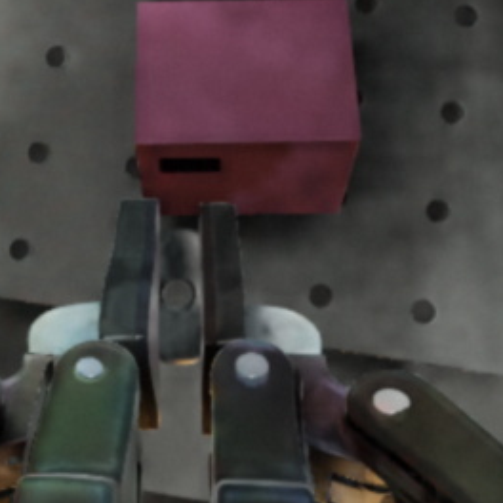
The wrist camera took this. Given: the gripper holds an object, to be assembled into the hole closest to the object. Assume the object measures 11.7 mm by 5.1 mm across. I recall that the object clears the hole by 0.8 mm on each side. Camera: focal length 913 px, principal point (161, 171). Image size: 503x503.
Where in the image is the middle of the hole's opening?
(189, 165)
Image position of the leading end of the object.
(177, 230)
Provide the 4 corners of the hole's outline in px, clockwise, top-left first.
(158, 158), (220, 157), (220, 172), (159, 172)
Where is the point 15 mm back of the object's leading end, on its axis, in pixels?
(177, 307)
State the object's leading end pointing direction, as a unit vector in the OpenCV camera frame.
[0.00, -0.94, 0.33]
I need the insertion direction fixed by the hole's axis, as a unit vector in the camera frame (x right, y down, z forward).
[0.01, -0.89, 0.46]
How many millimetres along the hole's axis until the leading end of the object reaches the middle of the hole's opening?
19.7 mm
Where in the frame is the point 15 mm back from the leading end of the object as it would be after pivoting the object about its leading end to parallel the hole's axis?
(177, 304)
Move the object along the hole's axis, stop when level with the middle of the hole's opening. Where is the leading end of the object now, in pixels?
(177, 142)
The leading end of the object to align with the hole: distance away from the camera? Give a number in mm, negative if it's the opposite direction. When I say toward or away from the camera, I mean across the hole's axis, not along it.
9.9
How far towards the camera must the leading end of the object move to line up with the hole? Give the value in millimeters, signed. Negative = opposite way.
-9.9
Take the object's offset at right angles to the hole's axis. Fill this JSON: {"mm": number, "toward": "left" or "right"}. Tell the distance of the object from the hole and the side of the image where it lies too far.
{"mm": 2.6, "toward": "left"}
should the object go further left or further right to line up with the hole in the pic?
further right
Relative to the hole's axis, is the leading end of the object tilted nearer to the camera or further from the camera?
Nearer
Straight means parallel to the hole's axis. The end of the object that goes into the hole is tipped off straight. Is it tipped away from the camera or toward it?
toward
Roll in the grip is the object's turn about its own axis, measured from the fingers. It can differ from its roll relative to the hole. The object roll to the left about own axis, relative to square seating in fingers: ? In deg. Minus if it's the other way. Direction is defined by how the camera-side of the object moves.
0
